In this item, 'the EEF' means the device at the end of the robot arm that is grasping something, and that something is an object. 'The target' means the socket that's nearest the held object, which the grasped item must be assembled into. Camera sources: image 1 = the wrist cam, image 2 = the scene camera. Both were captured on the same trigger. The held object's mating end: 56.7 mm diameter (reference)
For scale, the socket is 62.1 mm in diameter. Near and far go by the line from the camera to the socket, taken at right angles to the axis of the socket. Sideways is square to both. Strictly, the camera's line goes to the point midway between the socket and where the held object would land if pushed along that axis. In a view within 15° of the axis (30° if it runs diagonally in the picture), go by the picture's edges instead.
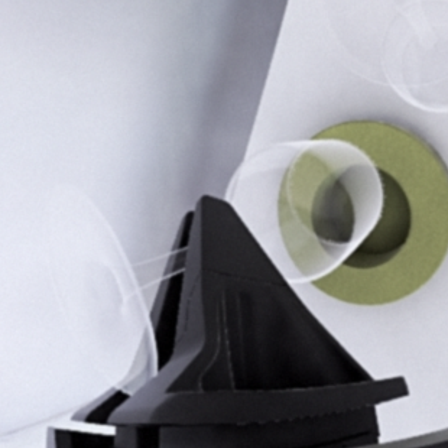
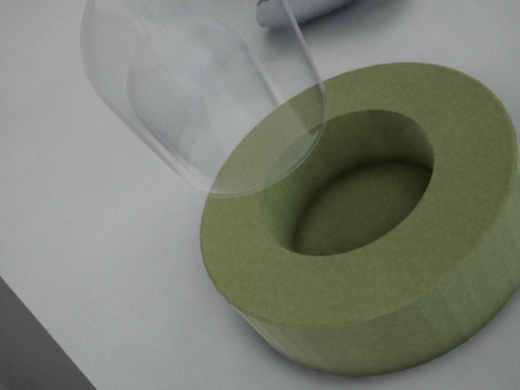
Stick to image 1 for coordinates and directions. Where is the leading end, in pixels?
(334, 192)
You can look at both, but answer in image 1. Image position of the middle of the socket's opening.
(358, 217)
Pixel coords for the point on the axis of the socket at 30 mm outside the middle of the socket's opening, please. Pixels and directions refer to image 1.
(340, 229)
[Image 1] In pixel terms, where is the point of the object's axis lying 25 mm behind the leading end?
(310, 204)
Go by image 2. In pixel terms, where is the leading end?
(250, 128)
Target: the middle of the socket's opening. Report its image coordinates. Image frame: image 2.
(341, 177)
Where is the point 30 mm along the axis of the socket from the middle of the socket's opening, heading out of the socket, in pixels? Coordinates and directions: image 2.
(304, 116)
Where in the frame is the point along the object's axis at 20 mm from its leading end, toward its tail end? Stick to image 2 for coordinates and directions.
(221, 86)
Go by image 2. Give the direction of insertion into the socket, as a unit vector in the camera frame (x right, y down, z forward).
[0.46, 0.61, 0.65]
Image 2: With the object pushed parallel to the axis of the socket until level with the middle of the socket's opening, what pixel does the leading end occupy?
(291, 186)
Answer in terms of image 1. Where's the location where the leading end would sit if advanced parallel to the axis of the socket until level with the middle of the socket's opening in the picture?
(353, 185)
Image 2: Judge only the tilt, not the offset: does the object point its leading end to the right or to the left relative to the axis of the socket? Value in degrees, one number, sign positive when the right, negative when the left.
-0.1
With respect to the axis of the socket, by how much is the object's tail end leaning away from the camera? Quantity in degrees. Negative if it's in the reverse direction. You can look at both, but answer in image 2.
-5.7
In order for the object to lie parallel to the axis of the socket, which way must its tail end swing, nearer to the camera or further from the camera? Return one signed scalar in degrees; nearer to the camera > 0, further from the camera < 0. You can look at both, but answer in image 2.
-5.7
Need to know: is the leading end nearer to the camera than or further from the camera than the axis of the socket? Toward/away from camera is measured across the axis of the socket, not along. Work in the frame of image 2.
Further
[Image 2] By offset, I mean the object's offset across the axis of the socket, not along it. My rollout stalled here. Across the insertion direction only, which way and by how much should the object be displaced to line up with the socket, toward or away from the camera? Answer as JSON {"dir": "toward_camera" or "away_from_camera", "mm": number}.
{"dir": "toward_camera", "mm": 10.5}
